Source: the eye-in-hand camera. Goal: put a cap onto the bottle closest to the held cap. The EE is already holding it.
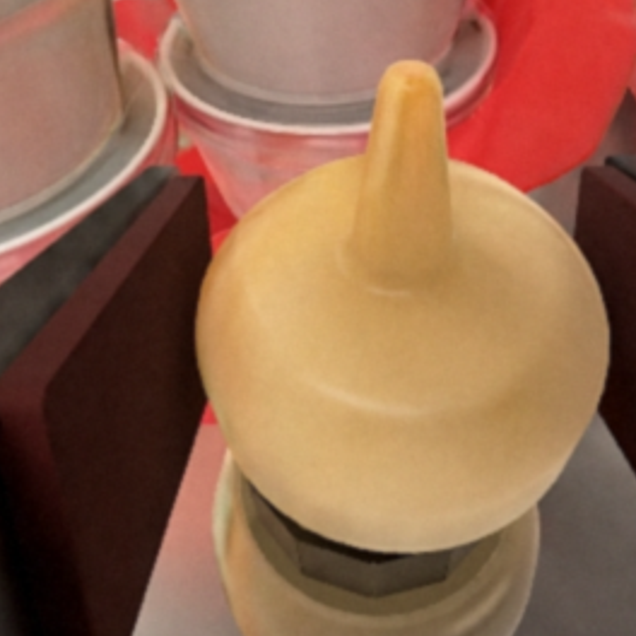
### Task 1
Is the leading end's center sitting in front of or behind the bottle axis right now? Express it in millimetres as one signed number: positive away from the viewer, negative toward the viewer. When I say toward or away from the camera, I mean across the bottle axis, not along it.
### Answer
0
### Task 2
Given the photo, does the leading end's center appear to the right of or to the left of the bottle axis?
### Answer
Right
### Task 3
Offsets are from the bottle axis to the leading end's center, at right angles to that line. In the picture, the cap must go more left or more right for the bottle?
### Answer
More left
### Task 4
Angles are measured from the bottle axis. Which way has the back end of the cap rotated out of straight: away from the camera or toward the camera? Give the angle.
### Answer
Toward the camera, 3.9°
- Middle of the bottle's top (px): (374, 417)
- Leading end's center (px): (394, 362)
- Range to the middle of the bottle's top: 9.1 cm
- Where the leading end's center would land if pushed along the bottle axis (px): (391, 421)
